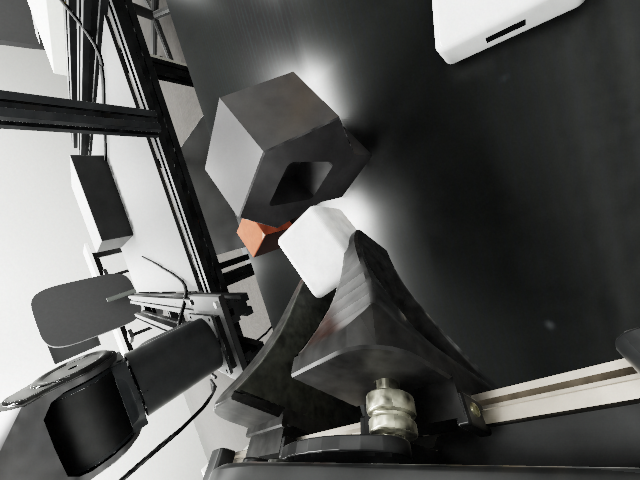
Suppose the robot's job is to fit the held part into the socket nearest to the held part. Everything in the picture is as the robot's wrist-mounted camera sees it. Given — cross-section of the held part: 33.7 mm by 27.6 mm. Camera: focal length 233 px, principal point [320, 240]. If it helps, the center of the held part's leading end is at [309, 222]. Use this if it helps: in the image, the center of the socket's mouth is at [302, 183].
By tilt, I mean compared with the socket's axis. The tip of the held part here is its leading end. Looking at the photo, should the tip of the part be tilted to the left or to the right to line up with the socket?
To the left.
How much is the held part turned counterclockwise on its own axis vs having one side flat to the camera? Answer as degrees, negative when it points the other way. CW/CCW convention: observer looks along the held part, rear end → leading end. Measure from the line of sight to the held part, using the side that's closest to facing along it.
23
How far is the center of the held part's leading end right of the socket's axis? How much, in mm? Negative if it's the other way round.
-10.3
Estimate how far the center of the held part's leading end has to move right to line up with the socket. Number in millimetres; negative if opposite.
10.3
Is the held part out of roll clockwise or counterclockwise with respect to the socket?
clockwise
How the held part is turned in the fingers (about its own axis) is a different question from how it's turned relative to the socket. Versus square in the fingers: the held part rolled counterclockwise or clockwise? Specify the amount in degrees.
9° clockwise
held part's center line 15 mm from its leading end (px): [326, 245]
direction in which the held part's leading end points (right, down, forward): [-0.58, -0.78, 0.22]
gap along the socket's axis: 20.0 mm
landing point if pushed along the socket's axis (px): [287, 195]
